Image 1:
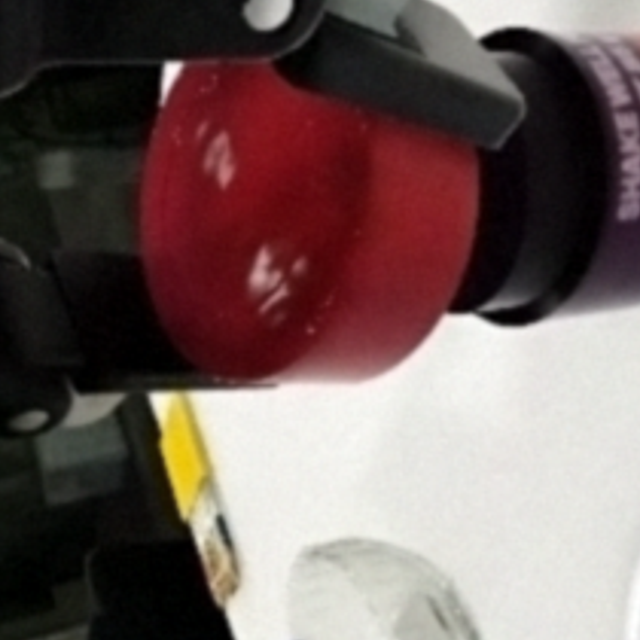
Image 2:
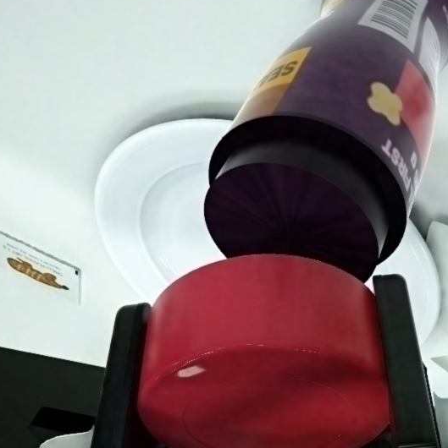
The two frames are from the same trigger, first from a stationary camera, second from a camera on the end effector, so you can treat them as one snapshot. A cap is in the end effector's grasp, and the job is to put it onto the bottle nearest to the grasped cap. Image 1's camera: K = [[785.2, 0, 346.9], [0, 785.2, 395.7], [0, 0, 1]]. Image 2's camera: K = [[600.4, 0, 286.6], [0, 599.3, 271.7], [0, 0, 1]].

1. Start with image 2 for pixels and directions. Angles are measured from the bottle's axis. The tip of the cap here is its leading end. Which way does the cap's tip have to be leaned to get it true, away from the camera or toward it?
Toward
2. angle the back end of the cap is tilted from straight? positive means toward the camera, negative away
+7°
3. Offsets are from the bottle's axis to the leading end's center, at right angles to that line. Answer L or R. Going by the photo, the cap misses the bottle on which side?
R
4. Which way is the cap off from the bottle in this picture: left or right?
right
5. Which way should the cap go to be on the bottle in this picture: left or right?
left
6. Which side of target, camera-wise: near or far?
Far.
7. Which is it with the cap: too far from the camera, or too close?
Too far from the camera, 5 mm.
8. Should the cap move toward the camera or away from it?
toward
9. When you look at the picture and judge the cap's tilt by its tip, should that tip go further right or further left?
The tip should go further right.
